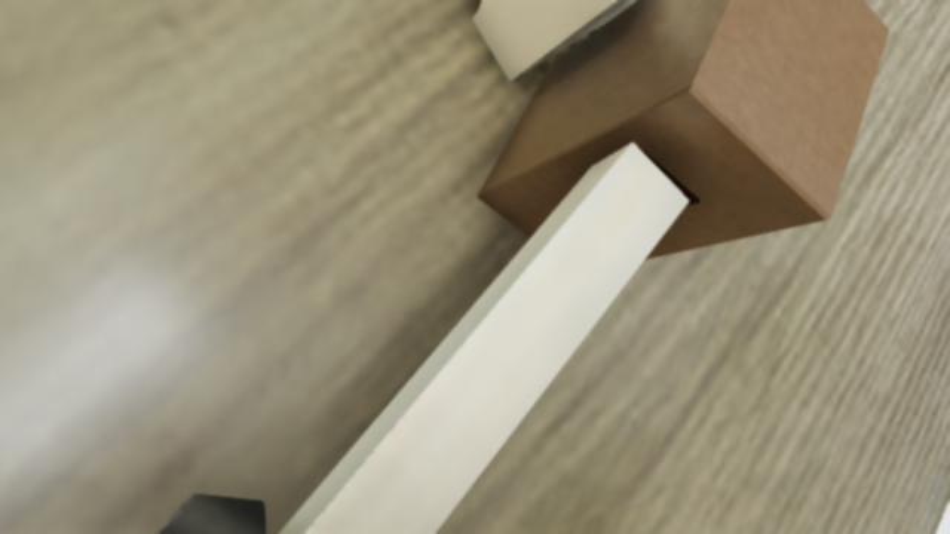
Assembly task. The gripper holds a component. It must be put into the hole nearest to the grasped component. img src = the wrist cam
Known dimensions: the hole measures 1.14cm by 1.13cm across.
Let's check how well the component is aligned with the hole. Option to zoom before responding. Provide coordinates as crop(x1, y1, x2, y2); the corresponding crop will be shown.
crop(340, 10, 830, 500)
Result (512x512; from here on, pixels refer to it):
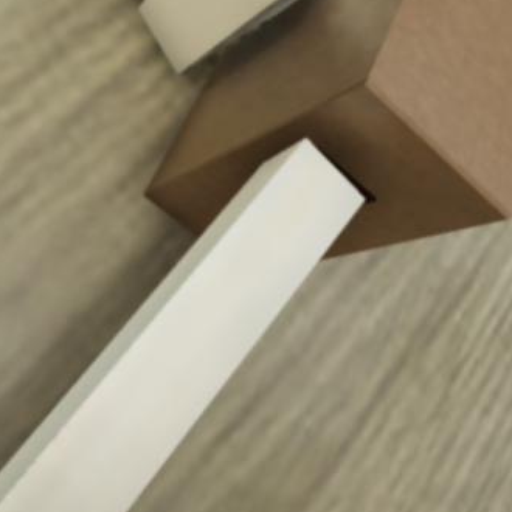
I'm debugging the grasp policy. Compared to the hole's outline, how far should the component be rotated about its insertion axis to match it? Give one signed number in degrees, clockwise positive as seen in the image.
7°
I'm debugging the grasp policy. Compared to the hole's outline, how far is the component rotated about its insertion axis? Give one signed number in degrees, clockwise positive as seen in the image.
-7°
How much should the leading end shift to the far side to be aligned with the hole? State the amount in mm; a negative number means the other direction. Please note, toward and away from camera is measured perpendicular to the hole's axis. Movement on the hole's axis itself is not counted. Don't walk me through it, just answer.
6
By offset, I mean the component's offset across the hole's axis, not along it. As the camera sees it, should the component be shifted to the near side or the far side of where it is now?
the far side
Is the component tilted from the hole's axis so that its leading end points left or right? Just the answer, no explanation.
Right
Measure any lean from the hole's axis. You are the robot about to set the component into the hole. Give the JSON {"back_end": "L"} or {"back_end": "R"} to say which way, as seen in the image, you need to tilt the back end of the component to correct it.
{"back_end": "R"}
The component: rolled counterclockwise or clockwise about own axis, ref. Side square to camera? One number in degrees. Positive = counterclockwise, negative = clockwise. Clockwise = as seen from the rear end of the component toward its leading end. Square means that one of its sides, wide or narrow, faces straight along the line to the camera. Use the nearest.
-15
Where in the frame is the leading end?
(312, 179)
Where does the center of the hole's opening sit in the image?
(317, 185)
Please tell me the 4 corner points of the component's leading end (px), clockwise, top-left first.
(263, 162), (306, 136), (366, 199), (317, 217)
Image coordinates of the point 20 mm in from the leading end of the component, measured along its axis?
(216, 299)
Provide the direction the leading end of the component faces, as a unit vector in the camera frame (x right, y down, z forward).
[0.62, -0.72, 0.31]
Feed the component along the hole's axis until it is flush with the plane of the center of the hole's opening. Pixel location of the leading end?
(321, 159)
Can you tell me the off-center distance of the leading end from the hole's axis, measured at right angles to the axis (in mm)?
6
